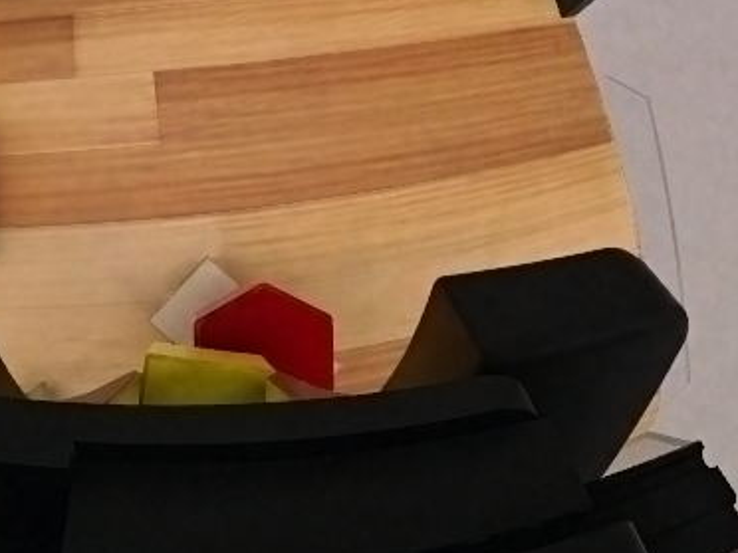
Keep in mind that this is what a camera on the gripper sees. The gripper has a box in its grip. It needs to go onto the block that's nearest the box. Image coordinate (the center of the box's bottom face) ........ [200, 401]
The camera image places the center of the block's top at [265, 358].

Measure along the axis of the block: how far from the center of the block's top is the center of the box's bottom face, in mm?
Unclear when looking along the axis: roughly 1 to 20 mm. A side view would settle it.
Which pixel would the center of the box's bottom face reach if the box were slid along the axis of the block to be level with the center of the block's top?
[200, 399]
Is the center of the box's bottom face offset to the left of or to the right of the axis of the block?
Left
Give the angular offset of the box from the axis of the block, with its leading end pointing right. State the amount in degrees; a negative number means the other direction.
1
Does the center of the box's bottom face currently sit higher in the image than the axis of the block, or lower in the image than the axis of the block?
Lower
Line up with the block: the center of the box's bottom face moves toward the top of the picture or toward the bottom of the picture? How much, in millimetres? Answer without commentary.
Up, 11.2 mm
